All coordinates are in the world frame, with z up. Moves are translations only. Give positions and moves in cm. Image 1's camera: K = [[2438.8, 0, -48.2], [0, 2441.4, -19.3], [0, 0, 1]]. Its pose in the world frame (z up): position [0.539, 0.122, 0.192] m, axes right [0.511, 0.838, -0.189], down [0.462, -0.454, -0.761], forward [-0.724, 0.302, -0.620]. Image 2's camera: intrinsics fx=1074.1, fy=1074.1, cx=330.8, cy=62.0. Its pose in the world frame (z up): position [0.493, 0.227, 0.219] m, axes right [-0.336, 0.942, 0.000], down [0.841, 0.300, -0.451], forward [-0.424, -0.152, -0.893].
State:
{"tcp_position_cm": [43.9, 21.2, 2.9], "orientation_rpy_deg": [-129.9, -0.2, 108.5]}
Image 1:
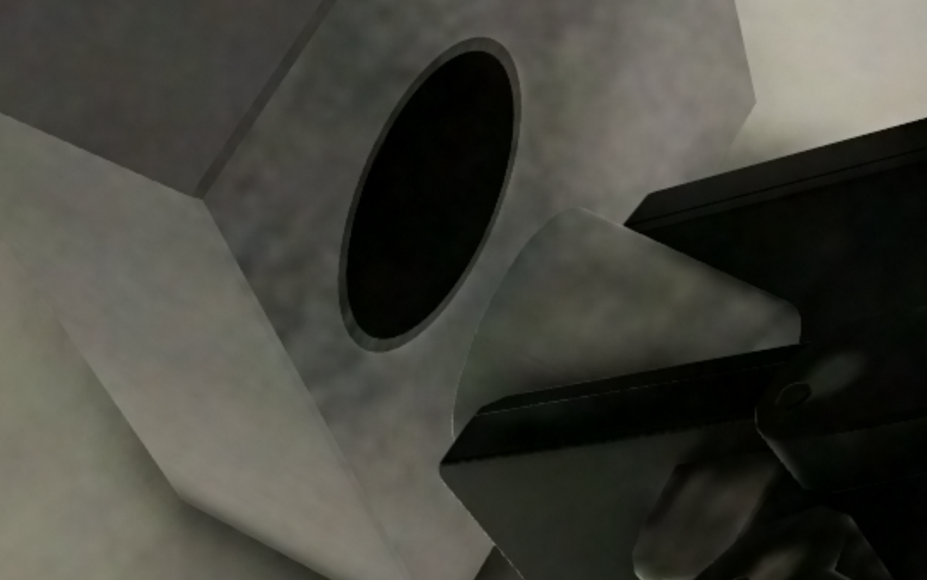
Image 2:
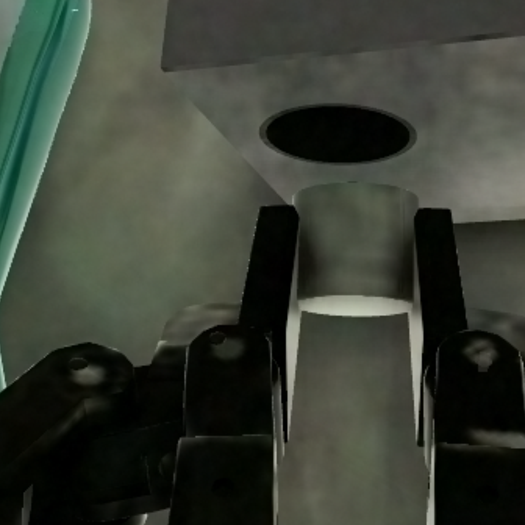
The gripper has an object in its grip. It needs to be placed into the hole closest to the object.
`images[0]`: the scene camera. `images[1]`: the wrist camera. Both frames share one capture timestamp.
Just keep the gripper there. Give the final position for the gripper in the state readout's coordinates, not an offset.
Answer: [43.9, 21.2, 2.9]
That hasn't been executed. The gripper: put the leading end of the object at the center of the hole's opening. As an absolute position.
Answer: [43.5, 20.7, 4.5]
